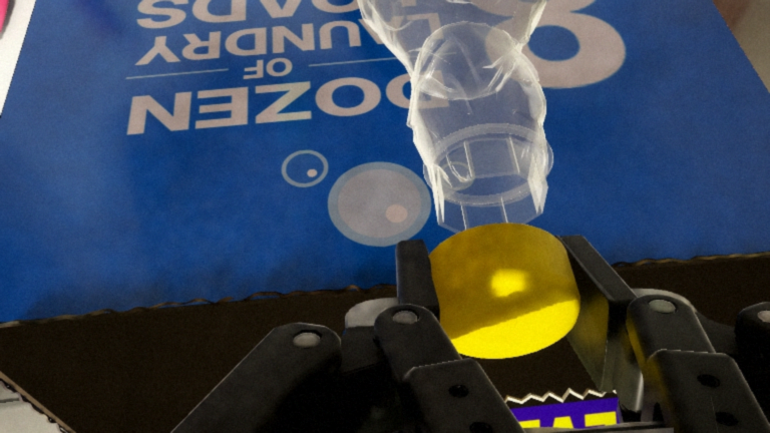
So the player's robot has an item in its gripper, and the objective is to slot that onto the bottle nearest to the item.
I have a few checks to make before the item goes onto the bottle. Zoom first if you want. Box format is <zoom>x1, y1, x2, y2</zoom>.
<zoom>330, 100, 630, 400</zoom>
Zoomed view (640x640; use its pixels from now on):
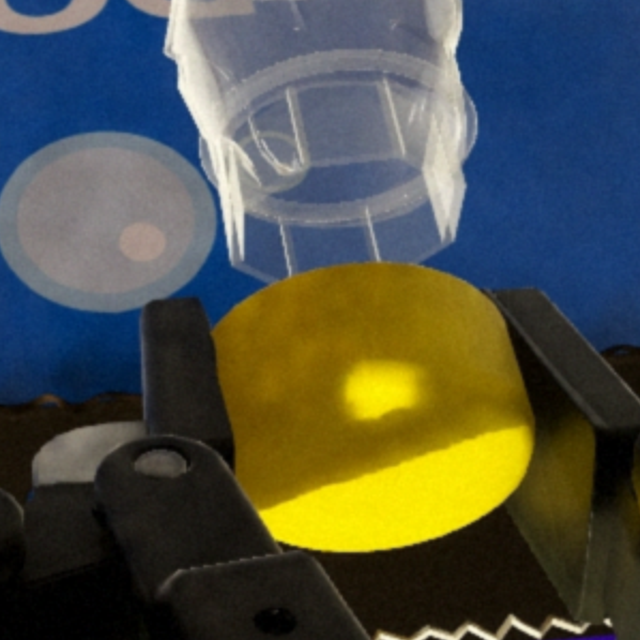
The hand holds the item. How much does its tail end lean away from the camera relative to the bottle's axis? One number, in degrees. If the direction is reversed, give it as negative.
-7
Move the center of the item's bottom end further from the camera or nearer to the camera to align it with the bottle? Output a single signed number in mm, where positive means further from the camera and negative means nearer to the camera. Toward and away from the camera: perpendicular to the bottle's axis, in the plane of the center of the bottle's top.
3.8
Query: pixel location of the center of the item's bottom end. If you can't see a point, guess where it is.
[351, 360]
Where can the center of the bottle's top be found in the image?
[346, 228]
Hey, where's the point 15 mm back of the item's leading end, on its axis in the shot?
[374, 471]
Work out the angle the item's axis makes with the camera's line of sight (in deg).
53°
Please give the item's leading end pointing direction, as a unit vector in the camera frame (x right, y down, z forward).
[-0.06, -0.74, 0.67]
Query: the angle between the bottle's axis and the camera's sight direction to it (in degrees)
55°
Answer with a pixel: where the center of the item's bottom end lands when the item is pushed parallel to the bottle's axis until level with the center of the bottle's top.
[320, 215]
